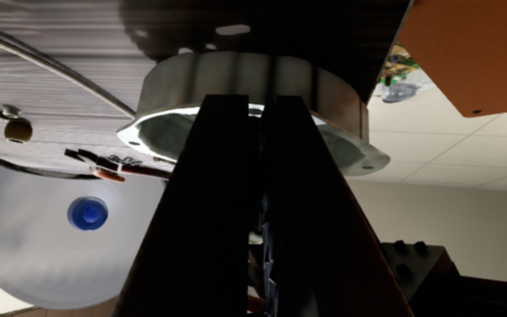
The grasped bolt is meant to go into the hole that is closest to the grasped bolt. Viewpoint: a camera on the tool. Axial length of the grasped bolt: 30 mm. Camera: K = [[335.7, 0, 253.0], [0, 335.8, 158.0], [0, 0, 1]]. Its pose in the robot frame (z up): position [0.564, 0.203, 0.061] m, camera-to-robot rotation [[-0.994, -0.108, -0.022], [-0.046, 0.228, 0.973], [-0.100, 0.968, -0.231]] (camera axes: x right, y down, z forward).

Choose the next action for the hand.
Tilt the grasped bolt's tail end 5 degrees to the left, pivoting on its leading end. Move the grasped bolt 3.3 mm away from the viewer. Then slide it straight in.
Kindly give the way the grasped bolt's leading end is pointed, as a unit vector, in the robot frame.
[0.09, 0.00, -1.00]
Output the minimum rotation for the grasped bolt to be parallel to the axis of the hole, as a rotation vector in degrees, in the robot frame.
[0, 5, 0]
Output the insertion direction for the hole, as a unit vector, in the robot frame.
[0.00, 0.00, -1.00]
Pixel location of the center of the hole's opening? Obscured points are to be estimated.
[254, 111]
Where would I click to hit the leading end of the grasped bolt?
[252, 117]
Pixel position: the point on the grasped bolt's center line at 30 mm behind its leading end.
[251, 242]
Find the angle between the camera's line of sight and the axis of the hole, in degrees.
69 degrees
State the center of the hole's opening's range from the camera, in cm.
8.8 cm
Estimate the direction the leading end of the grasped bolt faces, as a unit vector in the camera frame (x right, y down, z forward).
[0.01, -0.97, 0.23]
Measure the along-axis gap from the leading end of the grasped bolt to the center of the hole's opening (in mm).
2.9 mm
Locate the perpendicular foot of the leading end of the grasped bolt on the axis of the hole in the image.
[253, 122]
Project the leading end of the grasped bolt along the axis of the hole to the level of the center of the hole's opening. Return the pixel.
[253, 106]
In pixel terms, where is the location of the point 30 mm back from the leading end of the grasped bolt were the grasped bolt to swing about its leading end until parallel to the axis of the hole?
[238, 242]
